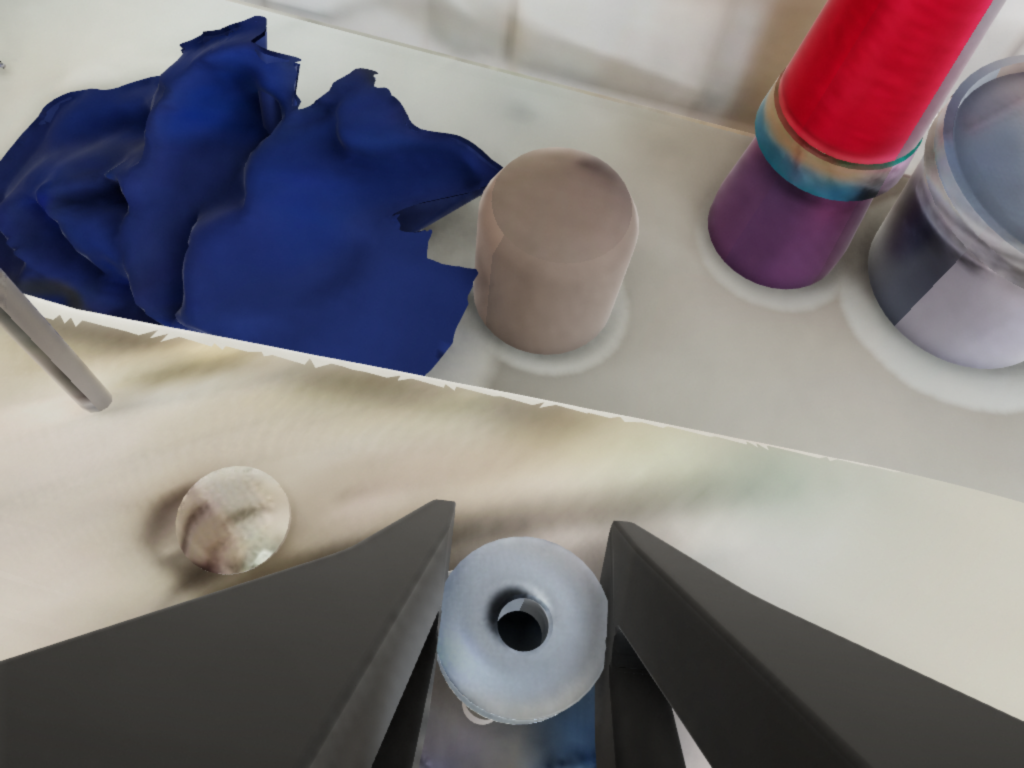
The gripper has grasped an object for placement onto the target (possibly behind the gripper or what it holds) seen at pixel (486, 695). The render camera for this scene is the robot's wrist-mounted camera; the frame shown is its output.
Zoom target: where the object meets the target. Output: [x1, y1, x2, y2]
[360, 478, 650, 768]
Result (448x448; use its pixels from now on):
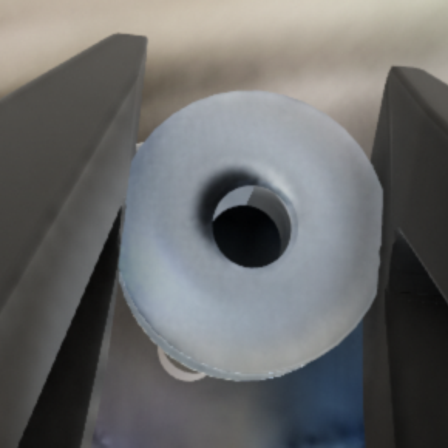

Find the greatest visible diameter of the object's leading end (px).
265

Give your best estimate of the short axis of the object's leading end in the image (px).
254

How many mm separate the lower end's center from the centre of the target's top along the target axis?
Unclear from nearly end-on: roughly 0 to 10 mm. A side view would settle it.

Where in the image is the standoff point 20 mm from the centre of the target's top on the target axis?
(209, 312)

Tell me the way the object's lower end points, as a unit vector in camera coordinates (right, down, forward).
[-0.07, 0.42, 0.90]

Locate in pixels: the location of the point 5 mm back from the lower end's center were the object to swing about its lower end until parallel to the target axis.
(248, 233)

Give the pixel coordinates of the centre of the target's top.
(195, 336)

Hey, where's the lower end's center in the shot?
(243, 243)

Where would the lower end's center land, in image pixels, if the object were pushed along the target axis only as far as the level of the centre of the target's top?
(241, 247)

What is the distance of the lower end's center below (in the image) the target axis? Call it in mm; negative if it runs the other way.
-7

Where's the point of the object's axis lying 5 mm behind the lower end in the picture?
(248, 233)
